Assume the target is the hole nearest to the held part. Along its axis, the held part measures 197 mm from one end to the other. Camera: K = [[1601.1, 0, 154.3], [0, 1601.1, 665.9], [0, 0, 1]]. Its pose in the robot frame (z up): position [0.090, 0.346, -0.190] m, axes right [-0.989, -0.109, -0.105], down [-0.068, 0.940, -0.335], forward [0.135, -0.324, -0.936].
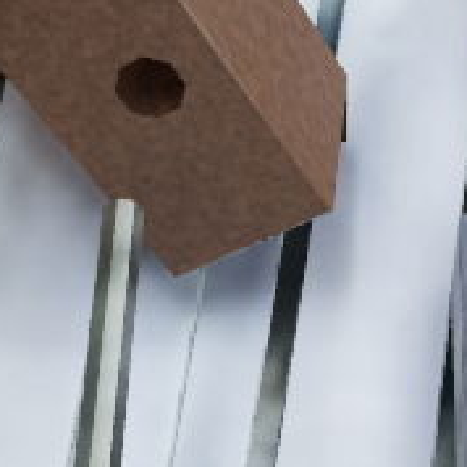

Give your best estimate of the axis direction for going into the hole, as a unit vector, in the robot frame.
[0.00, -0.97, -0.25]
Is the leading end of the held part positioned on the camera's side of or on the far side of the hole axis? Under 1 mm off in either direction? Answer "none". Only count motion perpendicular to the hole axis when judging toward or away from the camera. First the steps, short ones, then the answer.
Leading end at [123, 215], hole at [150, 88]
Gap along the axis ≈ 28.1 mm
Pushed straight in, it lands at [150, 85]
Its miss has a component of 2.3 px towards the camera
Scale that way ≈ 5.74 px/mm
Offset = 2.3 / 5.74 = 0.4 mm
Answer: none
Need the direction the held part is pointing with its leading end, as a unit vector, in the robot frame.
[0.08, -0.96, -0.26]
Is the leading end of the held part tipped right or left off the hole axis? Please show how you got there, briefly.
Leading end at [123, 215]
30 mm back along its center line: [107, 373]
If it were straight, that would be at [89, 375]
The difference has a component of 17.2 px right
At about 7.93 px/mm, that's 17.2 / 7.93 = 2.2 mm
Its back end leans asin(2.2 / 30) = 4° that way, so its leading end points left
Answer: left
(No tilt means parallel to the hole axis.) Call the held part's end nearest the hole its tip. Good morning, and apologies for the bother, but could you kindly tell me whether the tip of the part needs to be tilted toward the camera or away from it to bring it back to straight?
Toward
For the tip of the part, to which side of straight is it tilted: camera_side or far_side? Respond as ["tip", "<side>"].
["tip", "far_side"]
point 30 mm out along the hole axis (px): [120, 227]
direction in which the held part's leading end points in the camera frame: [0.05, -0.82, 0.57]
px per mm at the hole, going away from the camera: 5.7
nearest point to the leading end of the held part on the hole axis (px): [122, 217]
